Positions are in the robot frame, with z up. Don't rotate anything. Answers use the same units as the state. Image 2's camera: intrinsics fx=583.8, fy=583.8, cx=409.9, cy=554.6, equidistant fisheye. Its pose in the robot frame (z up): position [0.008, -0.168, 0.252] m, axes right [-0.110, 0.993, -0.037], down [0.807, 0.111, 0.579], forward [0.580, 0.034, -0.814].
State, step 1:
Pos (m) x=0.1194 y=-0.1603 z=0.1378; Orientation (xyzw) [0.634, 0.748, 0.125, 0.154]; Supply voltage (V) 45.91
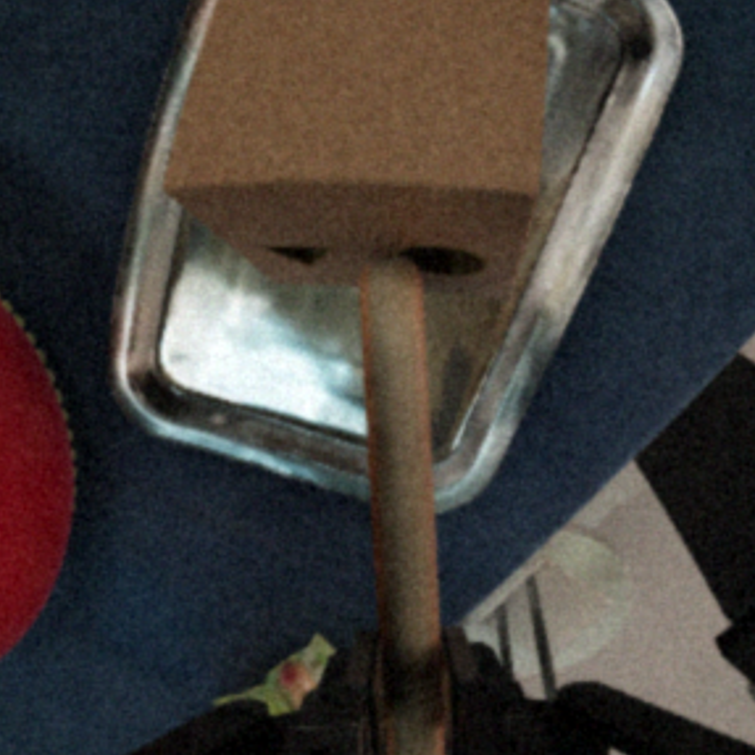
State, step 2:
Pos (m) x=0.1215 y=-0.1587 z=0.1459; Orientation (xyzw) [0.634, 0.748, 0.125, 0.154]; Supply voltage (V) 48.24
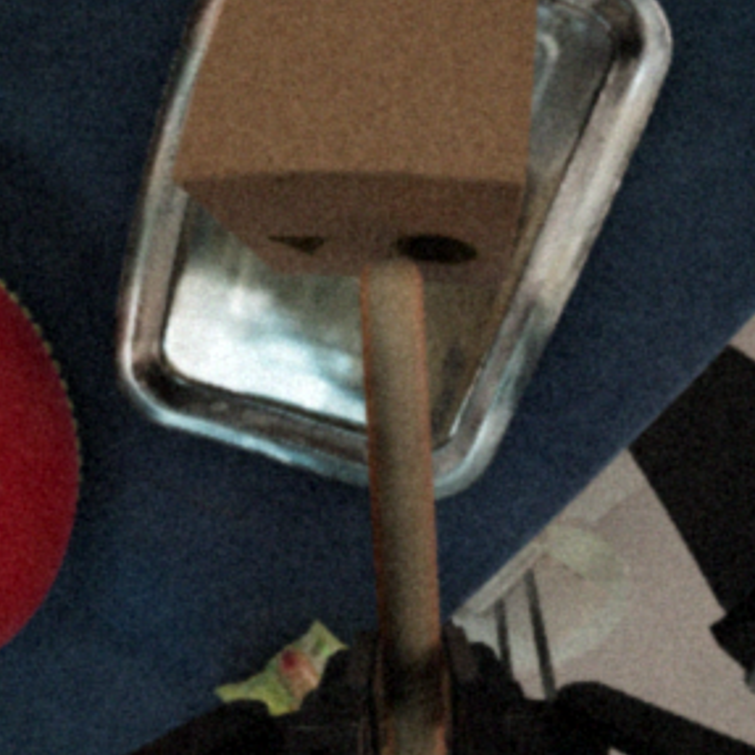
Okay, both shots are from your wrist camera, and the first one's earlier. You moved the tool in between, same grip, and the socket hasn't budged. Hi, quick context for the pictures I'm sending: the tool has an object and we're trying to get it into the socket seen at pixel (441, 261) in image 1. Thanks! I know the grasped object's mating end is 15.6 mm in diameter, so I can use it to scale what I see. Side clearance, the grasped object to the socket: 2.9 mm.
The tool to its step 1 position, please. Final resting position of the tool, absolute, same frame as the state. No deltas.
x=0.1194 y=-0.1603 z=0.1378
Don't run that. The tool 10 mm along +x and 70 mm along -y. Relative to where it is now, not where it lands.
x=0.0100 y=-0.0700 z=0.0000
